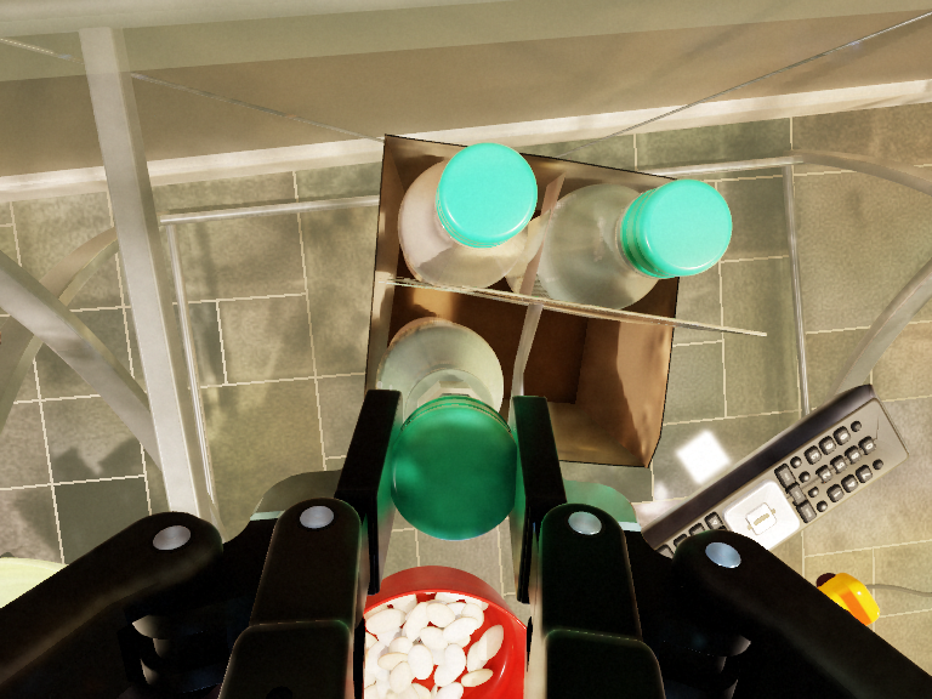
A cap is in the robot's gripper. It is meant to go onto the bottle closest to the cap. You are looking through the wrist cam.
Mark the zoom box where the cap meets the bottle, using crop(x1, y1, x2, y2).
crop(320, 340, 530, 550)
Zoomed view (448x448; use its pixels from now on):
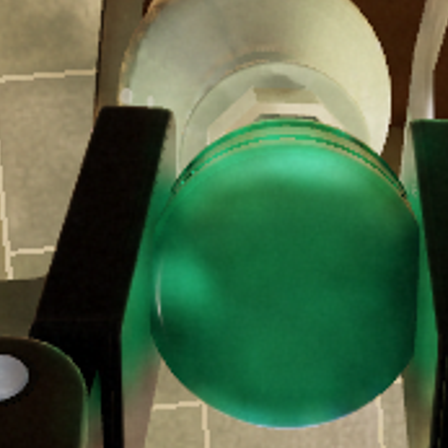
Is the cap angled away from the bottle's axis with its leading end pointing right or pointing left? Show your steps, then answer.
Leading end at (287, 244)
10 mm back along its center line: (287, 271)
If it were straight, that would be at (296, 272)
The difference has a component of 8.8 px left
At about 10.79 px/mm, that's 8.8 / 10.79 = 0.8 mm
Its back end leans asin(0.8 / 10) = 5° that way, so its leading end points right
Answer: right
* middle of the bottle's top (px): (284, 180)
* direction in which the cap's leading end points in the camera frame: [-0.02, -0.08, 1.00]
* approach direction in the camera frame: [-0.10, -0.09, 0.99]
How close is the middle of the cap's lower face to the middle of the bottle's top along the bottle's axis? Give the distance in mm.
Unclear from nearly end-on: roughly 27 to 44 mm. A look from the side would settle it.
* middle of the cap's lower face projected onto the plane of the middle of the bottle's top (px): (267, 177)
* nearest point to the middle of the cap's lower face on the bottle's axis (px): (309, 247)
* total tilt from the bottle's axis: 5 degrees
